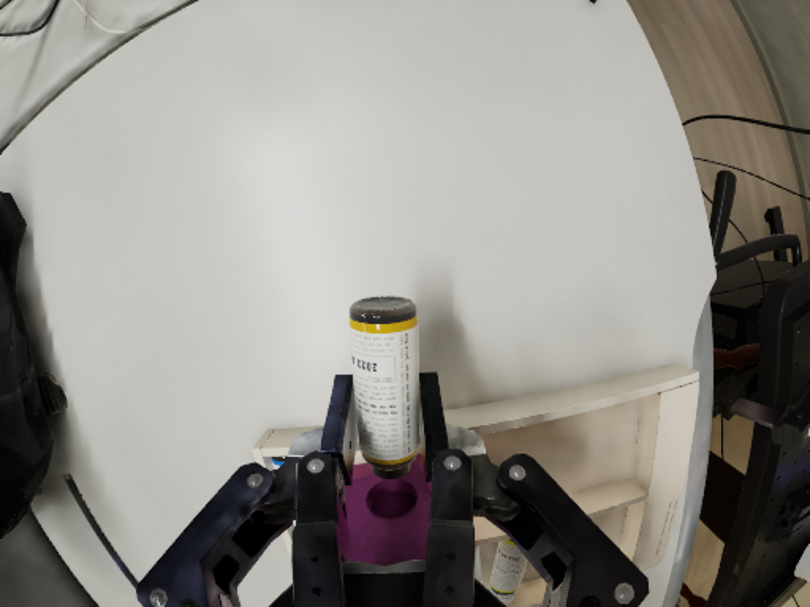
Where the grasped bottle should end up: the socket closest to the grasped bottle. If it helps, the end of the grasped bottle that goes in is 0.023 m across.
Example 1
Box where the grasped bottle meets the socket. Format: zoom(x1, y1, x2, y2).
zoom(230, 270, 550, 590)
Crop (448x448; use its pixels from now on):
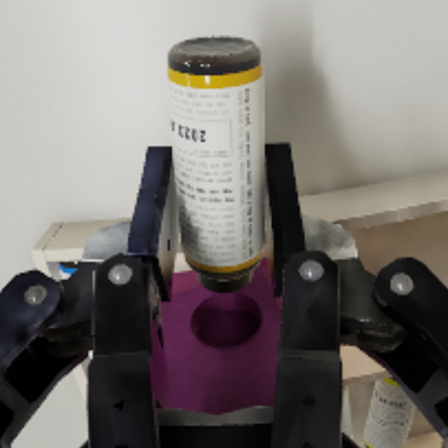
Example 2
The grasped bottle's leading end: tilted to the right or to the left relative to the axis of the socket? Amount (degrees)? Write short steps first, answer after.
Leading end at [225, 275]
50 mm back along its center line: [217, 121]
If it were straight, that would be at [190, 136]
The difference has a component of 30.3 px to the right
At about 4.03 px/mm, that's 30.3 / 4.03 = 7.5 mm
Its tail end leans asin(7.5 / 50) = 9° that way, so its leading end points to the left
Answer: 9 degrees left
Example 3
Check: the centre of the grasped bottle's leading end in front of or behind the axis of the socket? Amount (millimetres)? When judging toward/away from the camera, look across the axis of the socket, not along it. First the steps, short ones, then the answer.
Leading end at [225, 275], socket at [225, 319]
Gap along the axis ≈ 28.3 mm
Pushed straight in, it lands at [239, 330]
Its miss has a component of 14.2 px toward the viewer
Scale that way ≈ 2.27 px/mm
Offset = 14.2 / 2.27 = 6.3 mm
Answer: 6.3 mm in front
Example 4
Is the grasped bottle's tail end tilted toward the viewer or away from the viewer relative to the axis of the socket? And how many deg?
6 degrees away
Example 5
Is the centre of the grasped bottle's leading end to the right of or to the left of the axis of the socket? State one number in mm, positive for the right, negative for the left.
3.5
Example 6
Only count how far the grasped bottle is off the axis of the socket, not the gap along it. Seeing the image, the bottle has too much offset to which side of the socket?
The right
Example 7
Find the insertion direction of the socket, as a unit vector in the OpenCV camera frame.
[0.15, 0.91, 0.38]
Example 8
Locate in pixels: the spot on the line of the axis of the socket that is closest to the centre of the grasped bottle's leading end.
[210, 264]
